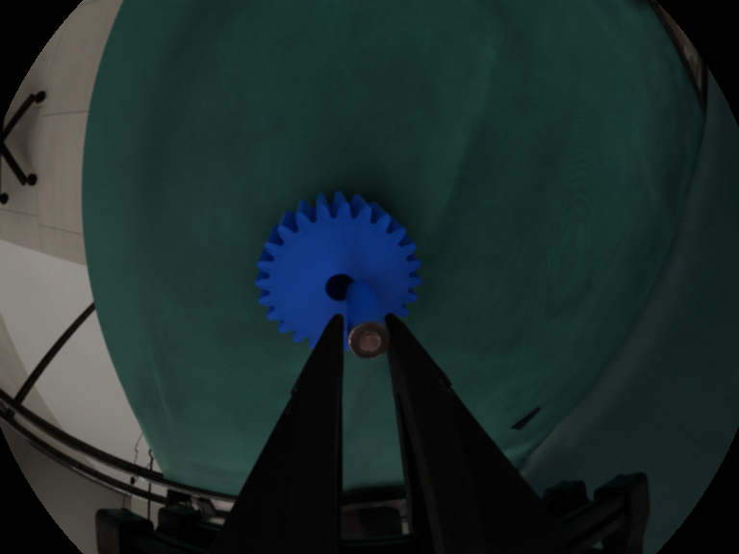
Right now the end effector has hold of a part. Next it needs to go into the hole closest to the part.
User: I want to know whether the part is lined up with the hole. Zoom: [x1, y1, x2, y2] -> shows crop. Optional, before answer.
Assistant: [310, 230, 470, 390]
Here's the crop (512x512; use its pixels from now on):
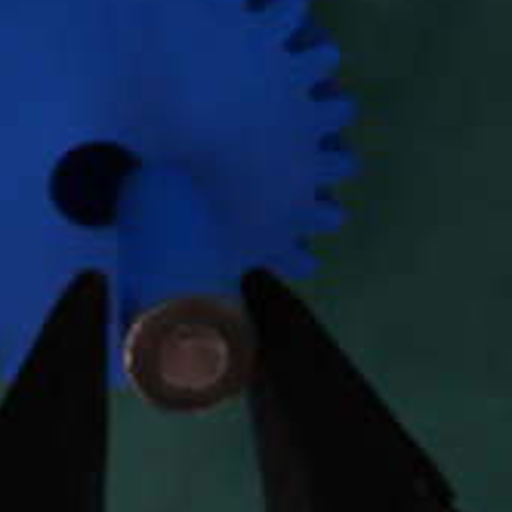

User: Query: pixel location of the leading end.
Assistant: (158, 203)

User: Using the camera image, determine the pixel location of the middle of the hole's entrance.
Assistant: (99, 185)

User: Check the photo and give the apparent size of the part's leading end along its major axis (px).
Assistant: 86 px

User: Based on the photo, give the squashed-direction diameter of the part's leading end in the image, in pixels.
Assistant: 82 px

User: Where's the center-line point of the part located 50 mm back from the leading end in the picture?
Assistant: (191, 357)

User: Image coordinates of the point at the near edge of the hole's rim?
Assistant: (88, 145)

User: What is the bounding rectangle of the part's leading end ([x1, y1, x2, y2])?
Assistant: [115, 161, 200, 243]

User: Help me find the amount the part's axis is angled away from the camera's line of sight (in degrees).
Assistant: 16°

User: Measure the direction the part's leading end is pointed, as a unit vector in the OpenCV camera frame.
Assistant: [-0.09, -0.21, 0.97]

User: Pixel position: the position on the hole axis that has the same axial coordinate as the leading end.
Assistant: (104, 212)

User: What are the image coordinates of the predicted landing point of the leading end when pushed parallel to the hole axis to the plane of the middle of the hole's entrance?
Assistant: (149, 176)

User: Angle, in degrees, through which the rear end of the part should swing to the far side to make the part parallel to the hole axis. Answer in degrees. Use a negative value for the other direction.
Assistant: 15

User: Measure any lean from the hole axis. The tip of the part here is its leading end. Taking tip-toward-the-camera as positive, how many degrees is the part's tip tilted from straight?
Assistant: -15 degrees

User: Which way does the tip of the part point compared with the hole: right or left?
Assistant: Right
